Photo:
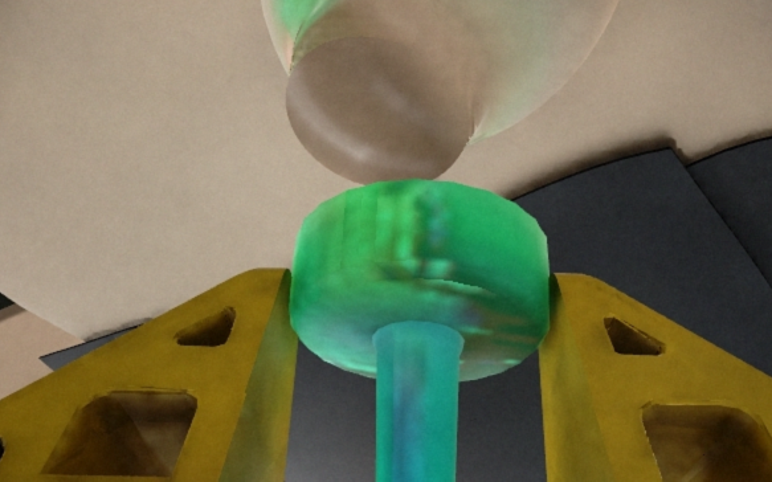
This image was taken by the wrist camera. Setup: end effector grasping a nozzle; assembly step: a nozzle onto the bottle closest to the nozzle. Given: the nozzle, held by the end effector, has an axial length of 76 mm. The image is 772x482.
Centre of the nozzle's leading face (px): (421, 249)
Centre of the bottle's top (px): (375, 118)
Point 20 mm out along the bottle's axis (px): (333, 225)
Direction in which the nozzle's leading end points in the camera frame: [0.04, -0.83, 0.56]
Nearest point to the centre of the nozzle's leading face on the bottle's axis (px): (354, 171)
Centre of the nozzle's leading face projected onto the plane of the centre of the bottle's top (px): (436, 194)
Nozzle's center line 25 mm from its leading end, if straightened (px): (376, 415)
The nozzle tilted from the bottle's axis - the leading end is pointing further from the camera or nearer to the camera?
Nearer
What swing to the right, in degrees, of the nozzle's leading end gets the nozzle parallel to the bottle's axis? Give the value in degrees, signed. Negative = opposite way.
11.7
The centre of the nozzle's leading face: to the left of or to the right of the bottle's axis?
Right
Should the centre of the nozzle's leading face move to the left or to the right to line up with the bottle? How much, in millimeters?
Left, 10.9 mm
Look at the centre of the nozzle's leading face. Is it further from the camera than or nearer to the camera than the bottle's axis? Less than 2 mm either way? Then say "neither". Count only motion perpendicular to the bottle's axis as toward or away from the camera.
Further
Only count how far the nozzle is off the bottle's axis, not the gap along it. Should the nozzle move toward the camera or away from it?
toward
